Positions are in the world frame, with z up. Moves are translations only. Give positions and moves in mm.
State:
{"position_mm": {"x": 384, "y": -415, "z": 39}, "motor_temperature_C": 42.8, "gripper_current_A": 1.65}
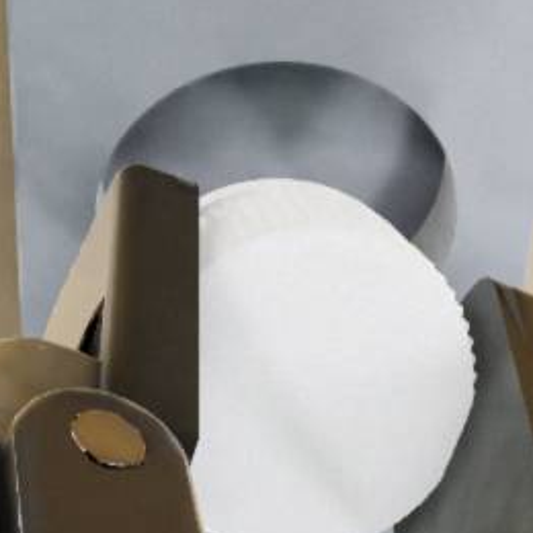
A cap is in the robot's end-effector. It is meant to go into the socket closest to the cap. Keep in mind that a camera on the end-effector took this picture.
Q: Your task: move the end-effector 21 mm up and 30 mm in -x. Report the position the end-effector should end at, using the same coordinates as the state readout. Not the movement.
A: {"x": 354, "y": -415, "z": 60}
